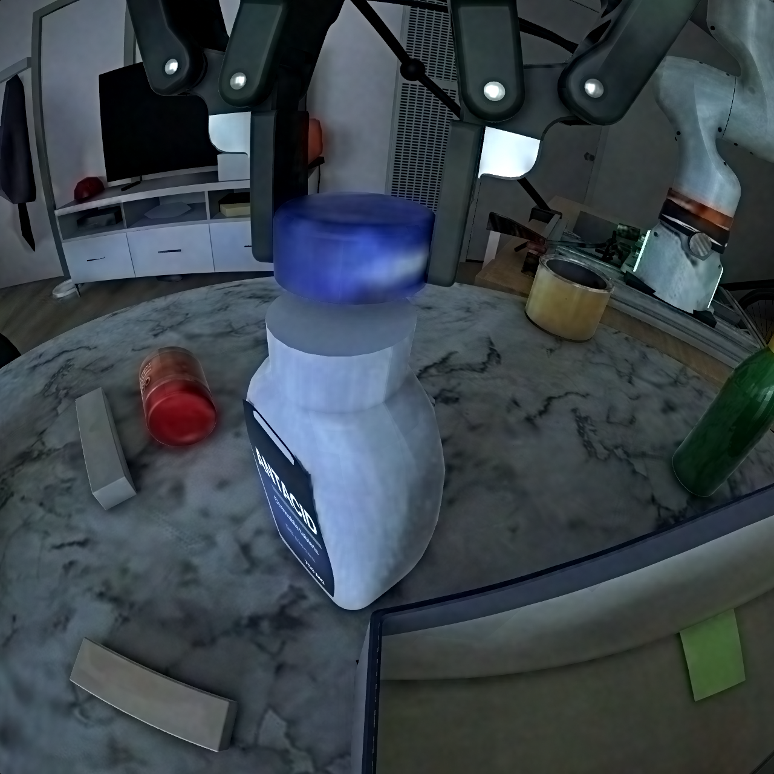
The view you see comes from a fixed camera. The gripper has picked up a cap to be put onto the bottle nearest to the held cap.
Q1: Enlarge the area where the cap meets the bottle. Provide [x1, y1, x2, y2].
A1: [220, 130, 550, 460]
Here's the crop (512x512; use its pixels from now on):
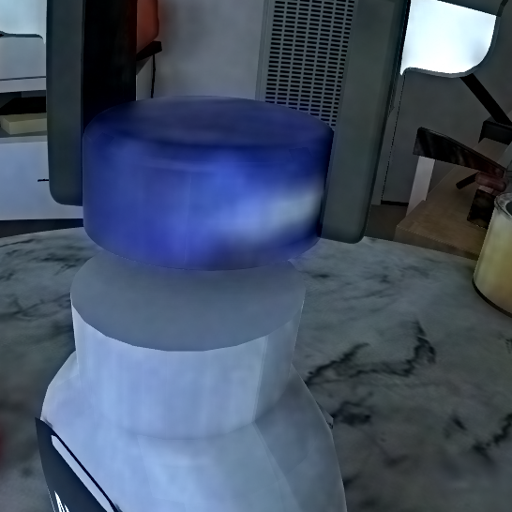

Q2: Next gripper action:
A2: Shift the cap 2 mm to the left and 9 mm nearer to the camera. Then guide it straight on.

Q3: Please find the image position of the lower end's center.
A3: (204, 216)

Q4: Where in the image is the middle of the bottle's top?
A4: (186, 278)

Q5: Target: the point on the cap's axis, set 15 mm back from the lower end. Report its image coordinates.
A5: (209, 126)

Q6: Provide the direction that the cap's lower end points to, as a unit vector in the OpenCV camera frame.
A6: [-0.09, 0.76, 0.64]

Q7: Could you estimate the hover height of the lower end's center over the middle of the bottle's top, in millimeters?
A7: 7 mm

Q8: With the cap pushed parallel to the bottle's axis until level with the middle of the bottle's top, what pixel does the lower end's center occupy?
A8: (202, 252)
